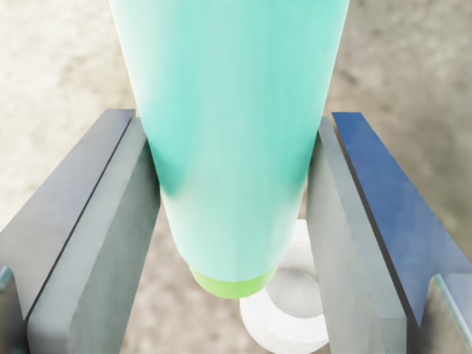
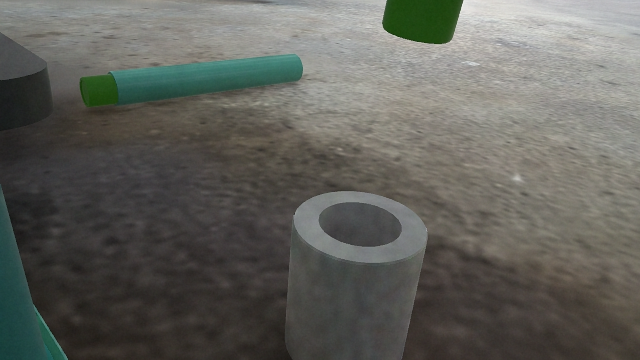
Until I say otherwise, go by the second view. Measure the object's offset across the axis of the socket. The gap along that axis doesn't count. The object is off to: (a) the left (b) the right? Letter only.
b
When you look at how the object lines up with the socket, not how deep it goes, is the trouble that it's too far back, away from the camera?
Yes
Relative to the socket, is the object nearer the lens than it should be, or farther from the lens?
Farther
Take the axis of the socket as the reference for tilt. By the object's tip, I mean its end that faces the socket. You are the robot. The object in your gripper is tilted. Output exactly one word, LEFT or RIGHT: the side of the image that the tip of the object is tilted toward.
LEFT
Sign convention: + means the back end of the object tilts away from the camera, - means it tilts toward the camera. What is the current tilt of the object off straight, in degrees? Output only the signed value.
-3
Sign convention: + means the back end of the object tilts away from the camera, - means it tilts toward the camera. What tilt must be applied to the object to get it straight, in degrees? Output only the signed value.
+3
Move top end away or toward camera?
away
